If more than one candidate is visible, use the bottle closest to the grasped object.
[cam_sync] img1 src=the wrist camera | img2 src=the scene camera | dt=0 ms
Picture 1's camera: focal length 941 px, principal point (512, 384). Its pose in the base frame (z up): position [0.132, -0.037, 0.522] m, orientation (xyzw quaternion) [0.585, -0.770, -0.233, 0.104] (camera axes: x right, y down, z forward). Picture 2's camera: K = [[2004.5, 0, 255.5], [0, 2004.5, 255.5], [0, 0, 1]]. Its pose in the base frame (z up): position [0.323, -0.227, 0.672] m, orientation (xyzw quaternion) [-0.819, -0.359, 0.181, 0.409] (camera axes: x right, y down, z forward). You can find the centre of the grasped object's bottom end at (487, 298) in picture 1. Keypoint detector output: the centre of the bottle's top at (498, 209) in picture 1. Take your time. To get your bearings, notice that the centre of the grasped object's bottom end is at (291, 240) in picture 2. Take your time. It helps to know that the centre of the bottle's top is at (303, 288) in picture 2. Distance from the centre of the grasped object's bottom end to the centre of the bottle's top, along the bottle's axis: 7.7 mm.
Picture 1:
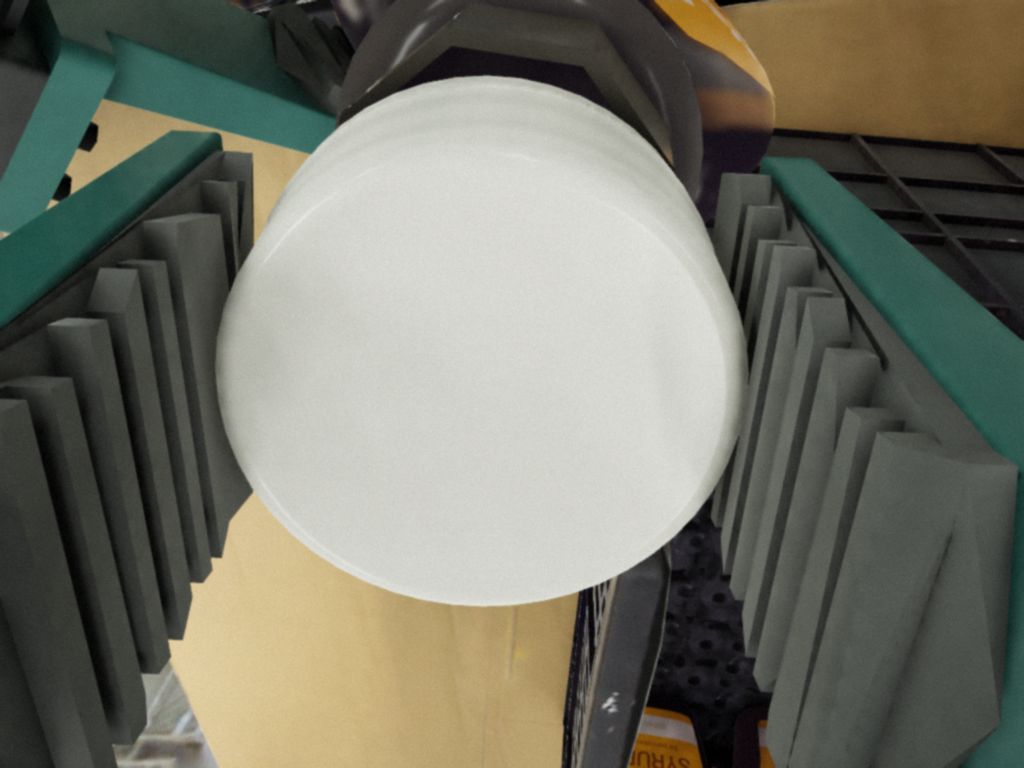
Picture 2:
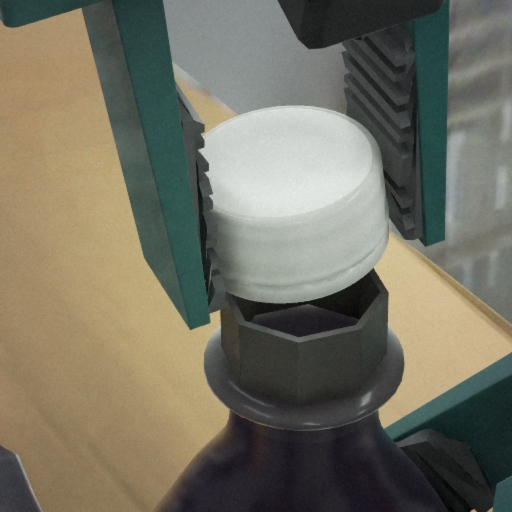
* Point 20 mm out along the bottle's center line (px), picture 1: (463, 299)
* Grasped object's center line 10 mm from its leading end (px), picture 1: (485, 352)
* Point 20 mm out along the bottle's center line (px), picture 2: (304, 201)
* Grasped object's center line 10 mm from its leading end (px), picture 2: (285, 198)
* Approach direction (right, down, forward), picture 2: [0.00, 0.80, 0.60]
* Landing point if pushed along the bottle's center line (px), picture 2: (290, 273)
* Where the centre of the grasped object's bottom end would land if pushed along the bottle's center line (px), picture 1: (499, 264)
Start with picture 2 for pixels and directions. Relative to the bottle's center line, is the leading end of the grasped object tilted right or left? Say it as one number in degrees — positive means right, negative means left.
6
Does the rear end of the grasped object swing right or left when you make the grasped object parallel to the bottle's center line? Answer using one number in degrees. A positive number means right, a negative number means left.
6
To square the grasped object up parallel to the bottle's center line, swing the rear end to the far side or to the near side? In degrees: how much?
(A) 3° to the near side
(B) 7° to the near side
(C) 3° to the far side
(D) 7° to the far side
C
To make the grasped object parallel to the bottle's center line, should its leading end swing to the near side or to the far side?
Near side
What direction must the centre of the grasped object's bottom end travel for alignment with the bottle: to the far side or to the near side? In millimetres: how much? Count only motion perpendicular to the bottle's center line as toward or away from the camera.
4.7 mm to the near side
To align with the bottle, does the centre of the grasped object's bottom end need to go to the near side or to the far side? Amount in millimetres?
4.7 mm to the near side
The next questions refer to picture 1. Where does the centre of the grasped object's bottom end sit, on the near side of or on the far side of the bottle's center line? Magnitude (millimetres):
5.0 mm to the far side
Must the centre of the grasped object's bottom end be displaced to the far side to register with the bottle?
No
